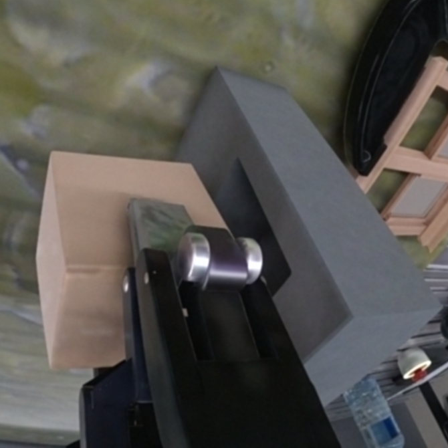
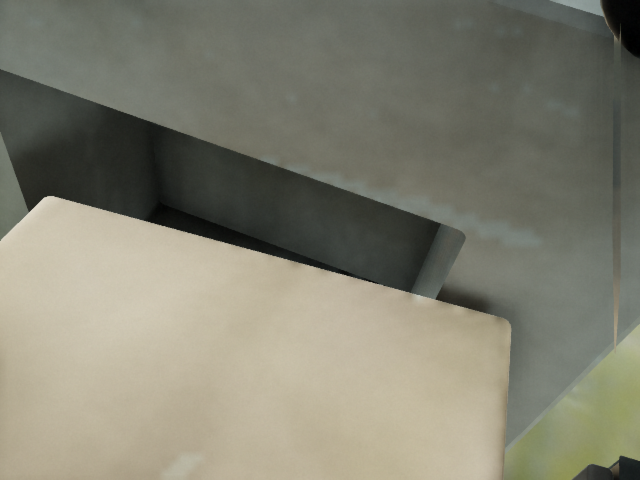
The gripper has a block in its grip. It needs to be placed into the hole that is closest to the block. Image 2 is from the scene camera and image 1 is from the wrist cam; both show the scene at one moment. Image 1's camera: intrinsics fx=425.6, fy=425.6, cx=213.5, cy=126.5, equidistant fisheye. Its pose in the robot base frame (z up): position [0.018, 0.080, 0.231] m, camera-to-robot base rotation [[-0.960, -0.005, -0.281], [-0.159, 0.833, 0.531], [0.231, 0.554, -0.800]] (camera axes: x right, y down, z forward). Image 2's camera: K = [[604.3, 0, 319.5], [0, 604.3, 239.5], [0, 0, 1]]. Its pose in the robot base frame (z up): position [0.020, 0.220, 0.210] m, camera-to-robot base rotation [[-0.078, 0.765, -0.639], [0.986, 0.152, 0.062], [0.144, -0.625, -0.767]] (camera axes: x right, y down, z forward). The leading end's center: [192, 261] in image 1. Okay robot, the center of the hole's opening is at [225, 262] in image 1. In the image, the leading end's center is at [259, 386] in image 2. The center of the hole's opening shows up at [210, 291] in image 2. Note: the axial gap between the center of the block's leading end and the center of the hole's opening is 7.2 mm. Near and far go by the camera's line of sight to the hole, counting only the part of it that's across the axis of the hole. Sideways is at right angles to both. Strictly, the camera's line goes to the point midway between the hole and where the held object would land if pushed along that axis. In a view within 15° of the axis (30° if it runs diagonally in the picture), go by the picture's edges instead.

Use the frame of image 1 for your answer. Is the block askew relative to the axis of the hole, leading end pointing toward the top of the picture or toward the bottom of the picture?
Up
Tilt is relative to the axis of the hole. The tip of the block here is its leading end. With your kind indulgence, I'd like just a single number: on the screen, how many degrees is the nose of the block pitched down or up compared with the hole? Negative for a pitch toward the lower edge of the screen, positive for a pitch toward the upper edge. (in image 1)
+7°
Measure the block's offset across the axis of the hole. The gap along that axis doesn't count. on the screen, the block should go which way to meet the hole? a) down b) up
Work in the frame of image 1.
b
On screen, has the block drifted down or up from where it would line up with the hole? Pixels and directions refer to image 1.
Down
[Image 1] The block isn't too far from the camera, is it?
Yes, it is.
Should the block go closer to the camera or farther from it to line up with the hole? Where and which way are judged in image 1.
Closer
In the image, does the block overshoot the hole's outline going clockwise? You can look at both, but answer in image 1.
No.
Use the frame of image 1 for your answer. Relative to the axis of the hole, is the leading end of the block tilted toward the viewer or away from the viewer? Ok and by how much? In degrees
2° away
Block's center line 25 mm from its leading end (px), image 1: [136, 262]
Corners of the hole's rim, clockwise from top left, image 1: [237, 155], [292, 273], [212, 366], [182, 254]
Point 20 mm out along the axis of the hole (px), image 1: [178, 257]
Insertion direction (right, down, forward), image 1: [0.89, 0.22, 0.41]
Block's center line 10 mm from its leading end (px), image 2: [236, 442]
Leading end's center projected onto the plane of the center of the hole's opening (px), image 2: [276, 349]
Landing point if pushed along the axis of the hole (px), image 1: [208, 263]
